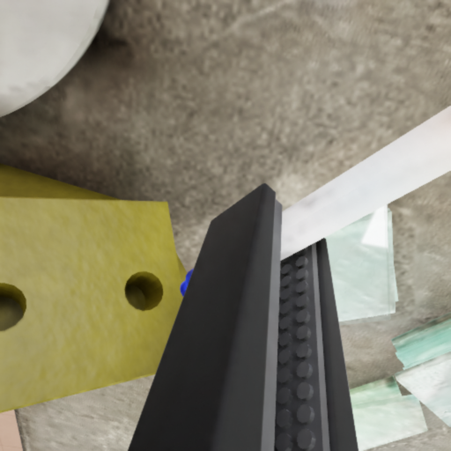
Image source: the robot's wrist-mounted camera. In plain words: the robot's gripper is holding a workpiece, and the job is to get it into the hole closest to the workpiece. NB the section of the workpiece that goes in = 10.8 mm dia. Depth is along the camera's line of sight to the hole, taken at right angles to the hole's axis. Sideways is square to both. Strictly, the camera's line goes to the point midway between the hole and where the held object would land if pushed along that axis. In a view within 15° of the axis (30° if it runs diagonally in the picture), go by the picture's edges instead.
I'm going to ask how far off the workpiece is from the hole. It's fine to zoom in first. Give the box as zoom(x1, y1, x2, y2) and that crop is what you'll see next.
zoom(100, 220, 220, 340)
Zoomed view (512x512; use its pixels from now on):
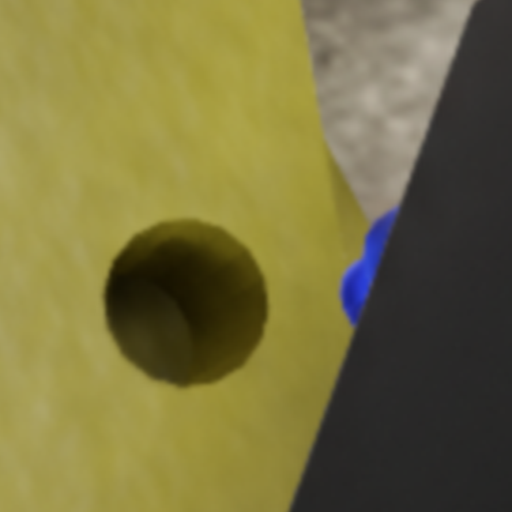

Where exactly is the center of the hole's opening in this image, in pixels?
[188, 301]

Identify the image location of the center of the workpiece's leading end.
[374, 301]

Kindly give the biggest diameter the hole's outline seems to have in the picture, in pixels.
170 px

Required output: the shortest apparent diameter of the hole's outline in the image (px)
161 px

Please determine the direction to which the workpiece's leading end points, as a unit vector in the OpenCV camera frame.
[-0.68, 0.47, 0.56]

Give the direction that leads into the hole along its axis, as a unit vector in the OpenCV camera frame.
[-0.50, 0.37, 0.78]

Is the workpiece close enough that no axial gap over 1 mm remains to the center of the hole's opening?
no

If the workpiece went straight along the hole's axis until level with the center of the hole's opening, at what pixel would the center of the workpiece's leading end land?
[279, 351]

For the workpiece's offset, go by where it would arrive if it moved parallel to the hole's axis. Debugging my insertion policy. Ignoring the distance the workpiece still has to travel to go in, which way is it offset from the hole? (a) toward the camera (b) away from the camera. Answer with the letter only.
b

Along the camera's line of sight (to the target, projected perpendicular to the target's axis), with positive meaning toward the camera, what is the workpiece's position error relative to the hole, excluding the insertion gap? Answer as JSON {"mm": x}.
{"mm": -5}

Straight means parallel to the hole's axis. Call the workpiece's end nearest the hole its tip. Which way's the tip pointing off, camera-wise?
Toward the camera.

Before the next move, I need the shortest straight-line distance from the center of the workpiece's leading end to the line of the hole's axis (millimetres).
9 mm
